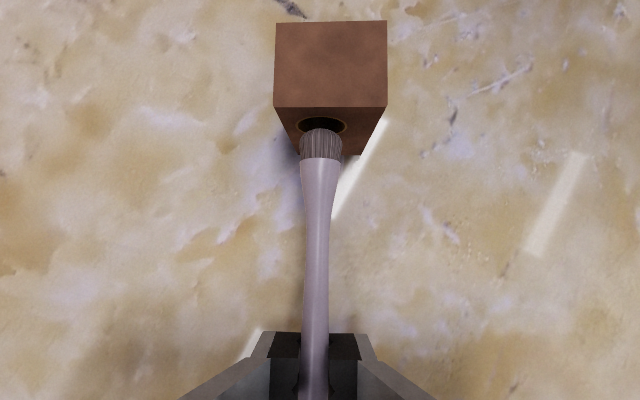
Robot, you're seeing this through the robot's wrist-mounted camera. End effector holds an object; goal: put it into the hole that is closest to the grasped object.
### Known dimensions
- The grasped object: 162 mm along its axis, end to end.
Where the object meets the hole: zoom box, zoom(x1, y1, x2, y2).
zoom(210, 90, 410, 290)
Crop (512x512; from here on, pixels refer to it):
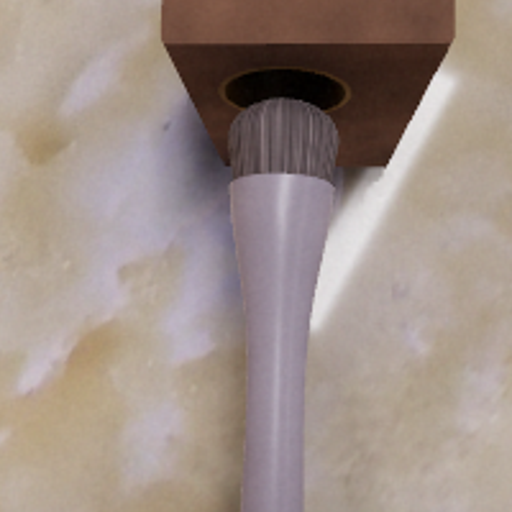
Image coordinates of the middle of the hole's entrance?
[284, 94]
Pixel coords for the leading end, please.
[284, 103]
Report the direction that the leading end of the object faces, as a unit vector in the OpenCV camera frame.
[0.03, -1.00, 0.09]
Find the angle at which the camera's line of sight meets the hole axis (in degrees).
66 degrees
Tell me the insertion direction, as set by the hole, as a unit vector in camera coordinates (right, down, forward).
[0.02, -1.00, 0.08]
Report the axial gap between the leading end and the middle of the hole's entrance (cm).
0.2 cm
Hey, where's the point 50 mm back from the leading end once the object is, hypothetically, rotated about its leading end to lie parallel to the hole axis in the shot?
[277, 435]
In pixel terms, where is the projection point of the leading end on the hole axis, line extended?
[284, 108]
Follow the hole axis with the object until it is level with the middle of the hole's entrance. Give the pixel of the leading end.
[284, 89]
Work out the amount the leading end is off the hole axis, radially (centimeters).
0.2 cm
